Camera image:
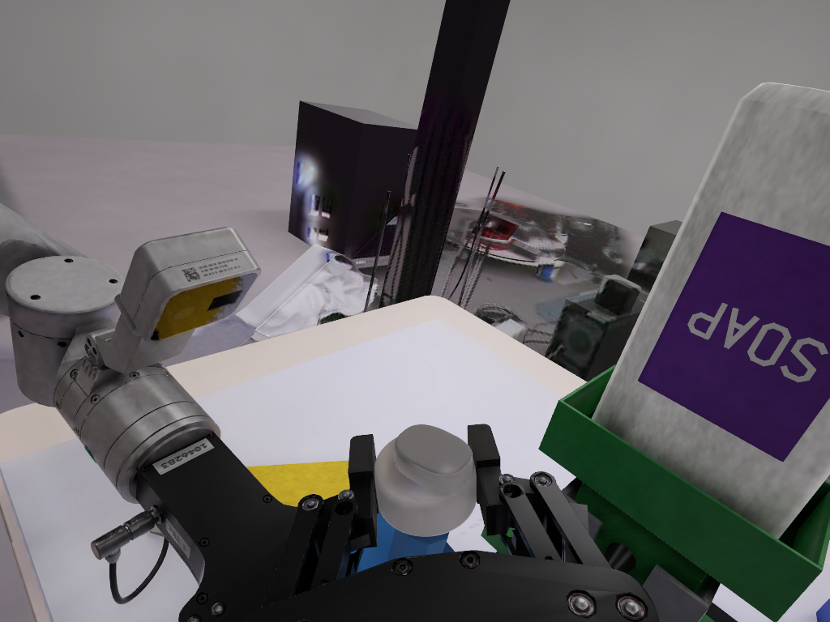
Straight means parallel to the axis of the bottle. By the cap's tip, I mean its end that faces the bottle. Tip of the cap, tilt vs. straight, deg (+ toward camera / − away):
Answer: -4.9°
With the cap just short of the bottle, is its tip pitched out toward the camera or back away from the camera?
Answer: Back away from the camera
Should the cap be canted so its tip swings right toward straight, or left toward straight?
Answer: Left
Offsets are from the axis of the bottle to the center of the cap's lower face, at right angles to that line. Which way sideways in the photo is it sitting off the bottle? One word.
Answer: left
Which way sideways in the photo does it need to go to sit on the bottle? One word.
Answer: right
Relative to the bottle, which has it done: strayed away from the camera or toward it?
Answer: away
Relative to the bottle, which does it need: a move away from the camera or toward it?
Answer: toward
